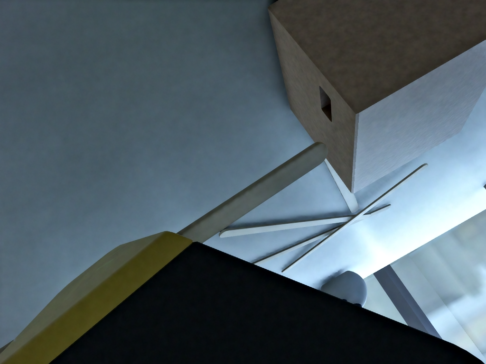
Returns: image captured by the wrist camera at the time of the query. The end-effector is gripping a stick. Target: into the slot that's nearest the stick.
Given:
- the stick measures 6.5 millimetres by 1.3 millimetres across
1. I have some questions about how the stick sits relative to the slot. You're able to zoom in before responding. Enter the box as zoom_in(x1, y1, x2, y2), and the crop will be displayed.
zoom_in(160, 70, 350, 260)
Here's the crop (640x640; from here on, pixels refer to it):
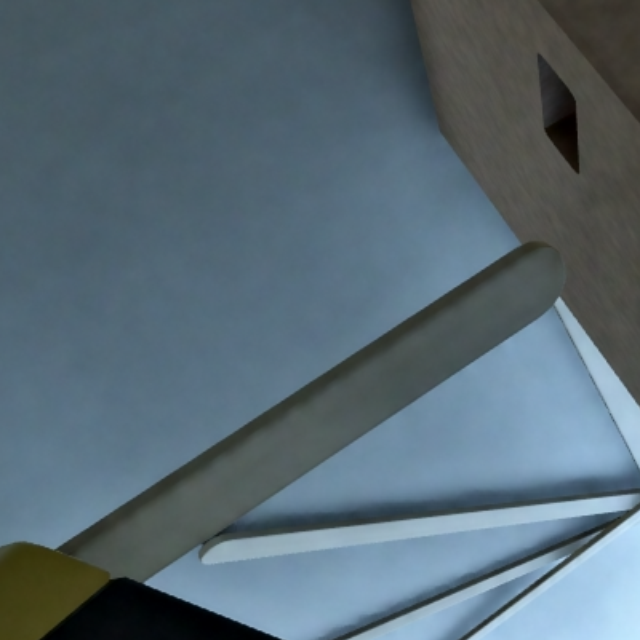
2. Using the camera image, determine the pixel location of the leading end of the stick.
(561, 261)
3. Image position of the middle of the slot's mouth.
(559, 116)
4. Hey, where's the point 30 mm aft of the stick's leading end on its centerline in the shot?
(223, 484)
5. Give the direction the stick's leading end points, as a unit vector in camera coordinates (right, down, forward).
[0.82, -0.54, 0.18]
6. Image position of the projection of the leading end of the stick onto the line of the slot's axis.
(518, 139)
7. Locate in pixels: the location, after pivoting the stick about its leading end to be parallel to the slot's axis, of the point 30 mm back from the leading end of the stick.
(210, 463)
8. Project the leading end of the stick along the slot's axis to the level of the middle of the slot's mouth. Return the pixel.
(598, 239)
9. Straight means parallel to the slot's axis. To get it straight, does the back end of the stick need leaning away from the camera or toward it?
Away from the camera
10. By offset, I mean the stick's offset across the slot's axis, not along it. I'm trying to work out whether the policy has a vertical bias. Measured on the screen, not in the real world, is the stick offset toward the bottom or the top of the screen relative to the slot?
Bottom
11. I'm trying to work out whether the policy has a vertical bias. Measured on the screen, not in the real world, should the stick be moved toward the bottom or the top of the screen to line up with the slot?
Top
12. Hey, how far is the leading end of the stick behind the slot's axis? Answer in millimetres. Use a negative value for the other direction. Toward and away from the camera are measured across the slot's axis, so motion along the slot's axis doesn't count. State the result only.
7.3
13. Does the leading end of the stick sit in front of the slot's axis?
No
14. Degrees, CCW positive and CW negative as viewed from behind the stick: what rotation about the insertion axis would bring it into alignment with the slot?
-21°
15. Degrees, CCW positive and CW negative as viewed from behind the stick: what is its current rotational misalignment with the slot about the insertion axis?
21°
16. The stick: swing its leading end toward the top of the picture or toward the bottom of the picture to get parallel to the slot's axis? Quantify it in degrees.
Down, 3 deg
